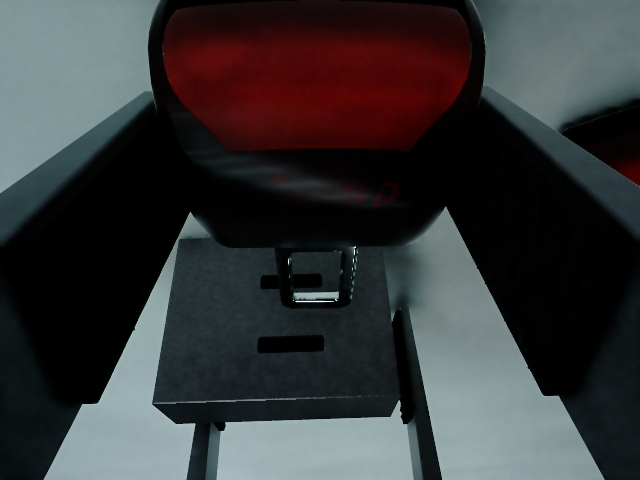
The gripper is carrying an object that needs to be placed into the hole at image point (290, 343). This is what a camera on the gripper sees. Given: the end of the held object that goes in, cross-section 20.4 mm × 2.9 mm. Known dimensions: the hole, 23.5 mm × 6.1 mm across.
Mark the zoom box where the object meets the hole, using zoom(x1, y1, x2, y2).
zoom(130, 110, 440, 420)
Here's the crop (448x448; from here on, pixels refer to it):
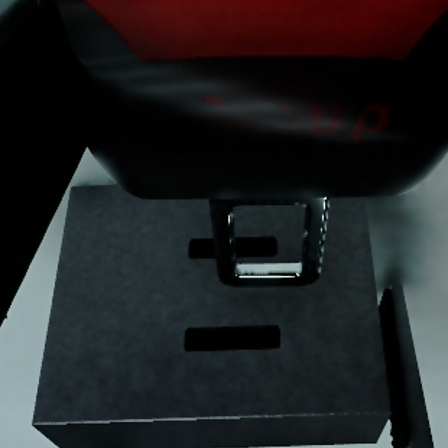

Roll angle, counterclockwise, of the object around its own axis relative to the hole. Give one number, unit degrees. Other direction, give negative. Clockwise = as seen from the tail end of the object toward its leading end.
-0.5

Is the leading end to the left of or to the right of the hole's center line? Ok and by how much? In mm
9.4 mm right

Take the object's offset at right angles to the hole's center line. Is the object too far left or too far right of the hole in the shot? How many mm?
Right, 9.4 mm

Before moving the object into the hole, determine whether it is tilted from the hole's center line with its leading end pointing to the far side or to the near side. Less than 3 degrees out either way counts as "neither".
near side

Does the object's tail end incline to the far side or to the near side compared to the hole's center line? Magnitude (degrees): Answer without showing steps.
3.8 degrees to the far side

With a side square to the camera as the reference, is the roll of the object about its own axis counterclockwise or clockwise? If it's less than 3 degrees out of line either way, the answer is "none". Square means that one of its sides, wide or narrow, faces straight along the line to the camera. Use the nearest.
none

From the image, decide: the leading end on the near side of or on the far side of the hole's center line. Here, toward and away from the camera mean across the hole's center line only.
near side
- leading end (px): (269, 281)
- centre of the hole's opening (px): (232, 338)
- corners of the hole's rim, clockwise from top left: (184, 327), (279, 324), (280, 348), (183, 351)
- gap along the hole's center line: 32.6 mm
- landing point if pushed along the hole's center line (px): (271, 339)
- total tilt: 4.1 degrees
